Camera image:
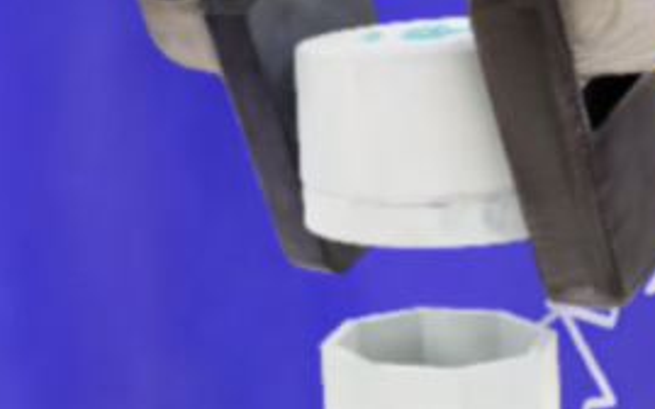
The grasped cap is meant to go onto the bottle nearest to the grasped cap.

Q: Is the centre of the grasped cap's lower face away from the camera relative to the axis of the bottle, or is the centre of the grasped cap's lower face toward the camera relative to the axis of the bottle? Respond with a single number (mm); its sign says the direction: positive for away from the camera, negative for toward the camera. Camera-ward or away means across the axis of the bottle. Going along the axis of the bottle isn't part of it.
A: 6
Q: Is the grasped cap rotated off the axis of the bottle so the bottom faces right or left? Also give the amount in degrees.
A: 0°
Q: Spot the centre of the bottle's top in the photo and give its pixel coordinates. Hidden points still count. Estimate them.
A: [437, 337]
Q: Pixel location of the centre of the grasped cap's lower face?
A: [443, 217]
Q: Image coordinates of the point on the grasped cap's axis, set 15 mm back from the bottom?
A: [435, 84]
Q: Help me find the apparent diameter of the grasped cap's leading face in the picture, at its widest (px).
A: 283
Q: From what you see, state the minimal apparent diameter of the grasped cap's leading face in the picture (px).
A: 58
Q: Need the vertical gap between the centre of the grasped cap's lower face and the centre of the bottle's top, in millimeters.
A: 12
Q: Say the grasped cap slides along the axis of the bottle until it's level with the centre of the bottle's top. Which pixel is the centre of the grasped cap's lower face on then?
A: [449, 322]
